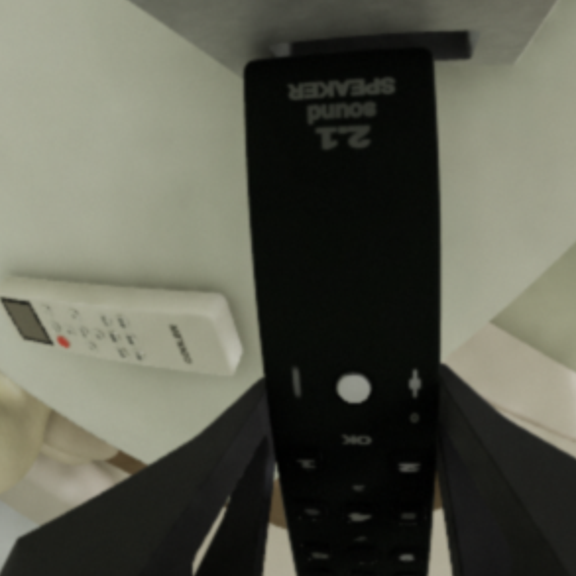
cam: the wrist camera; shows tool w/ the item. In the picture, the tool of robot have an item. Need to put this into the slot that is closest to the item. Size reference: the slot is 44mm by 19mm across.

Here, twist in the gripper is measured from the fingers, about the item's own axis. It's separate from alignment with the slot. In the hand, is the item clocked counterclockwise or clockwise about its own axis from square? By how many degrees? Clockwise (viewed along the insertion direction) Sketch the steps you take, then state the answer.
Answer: Across its leading end, its midline runs from [253, 66] to [430, 53]
Square in the fingers, that would run from [251, 64] to [429, 55]
So it's rolled about 6° counterclockwise
Answer: counterclockwise, 6 degrees
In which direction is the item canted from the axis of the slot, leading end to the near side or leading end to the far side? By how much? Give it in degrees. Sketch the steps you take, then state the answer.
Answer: If it were straight, the item would be seen about 71° from end-on
It's seen about 76° from end-on
Its tail end leans 76 - 71 = 5° to the far side, so its leading end points to the near side
Answer: near side, 5 degrees
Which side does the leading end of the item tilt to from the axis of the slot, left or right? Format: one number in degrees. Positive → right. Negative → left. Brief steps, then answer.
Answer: Leading end at [339, 58]
50 mm back along its center line: [349, 284]
If it were straight, that would be at [347, 289]
The difference has a component of 0.7 px right
At about 4.59 px/mm, that's 0.7 / 4.59 = 0.2 mm
Its tail end leans asin(0.2 / 50) = 0° that way
Answer: 0
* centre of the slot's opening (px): [376, 50]
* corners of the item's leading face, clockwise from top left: [242, 59], [432, 44], [428, 61], [263, 72]
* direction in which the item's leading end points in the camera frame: [-0.04, -0.99, -0.10]
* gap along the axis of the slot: 1.5 mm
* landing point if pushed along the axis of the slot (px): [339, 51]
